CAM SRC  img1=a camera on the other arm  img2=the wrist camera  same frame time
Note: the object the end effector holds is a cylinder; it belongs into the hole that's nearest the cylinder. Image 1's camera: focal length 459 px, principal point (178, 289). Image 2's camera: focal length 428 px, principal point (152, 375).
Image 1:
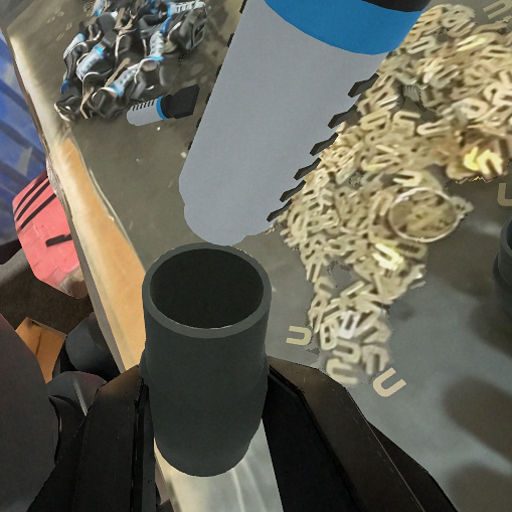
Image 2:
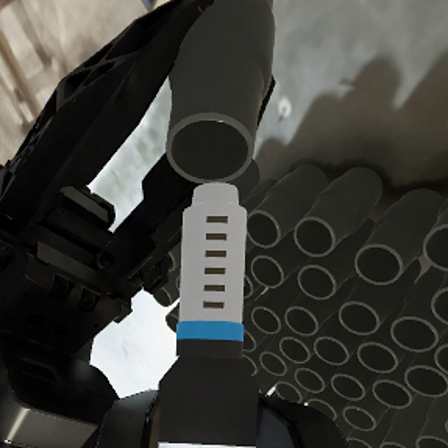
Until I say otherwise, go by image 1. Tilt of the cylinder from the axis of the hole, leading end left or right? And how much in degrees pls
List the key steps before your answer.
Leading end at (216, 219)
20 mm back along its center line: (278, 100)
If it were straight, that would be at (220, 79)
The difference has a component of 57.3 px right
At about 8.83 px/mm, that's 57.3 / 8.83 = 6.5 mm
Its back end leans asin(6.5 / 20) = 19° that way, so its leading end points left
Answer: 19° left

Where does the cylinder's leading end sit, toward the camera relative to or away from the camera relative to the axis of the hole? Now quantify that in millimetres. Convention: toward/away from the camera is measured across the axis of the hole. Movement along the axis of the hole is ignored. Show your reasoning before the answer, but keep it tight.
Image 1: leading end at (216, 219), hole at (206, 283)
Image 2: leading end at (215, 191), hole at (208, 154)
Let g be the gap along the axis, d the offset away from image 1's camera, and s the offset to the right in image 1
s ≈ 1.3 mm
In image 1 it looks 9.4 mm out along the axis: 0.71 g + 0.7 d - 0.01 s = 9.4
In image 2 it looks 7.3 mm out along the axis: 0.71 g - 0.45 d + 0.54 s = 7.3
Solving: g = 10.8 mm, d = 2.4 mm
Answer: 2.4 mm away

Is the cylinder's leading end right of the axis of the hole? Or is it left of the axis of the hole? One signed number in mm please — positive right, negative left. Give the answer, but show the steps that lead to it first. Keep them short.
Leading end at (216, 219), hole at (206, 283)
Gap along the axis ≈ 10.9 mm
Pushed straight in, it lands at (214, 272)
Its miss has a component of 7.9 px right
Scale that way ≈ 6.19 px/mm
Offset = 7.9 / 6.19 = 1.3 mm
Answer: +1.3

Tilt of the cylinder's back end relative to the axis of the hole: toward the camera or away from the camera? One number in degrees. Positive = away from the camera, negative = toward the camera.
-9
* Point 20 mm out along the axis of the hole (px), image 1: (208, 172)
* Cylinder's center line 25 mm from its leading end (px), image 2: (211, 301)
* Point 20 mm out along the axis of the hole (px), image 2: (199, 225)
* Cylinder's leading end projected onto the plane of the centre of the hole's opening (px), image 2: (220, 153)
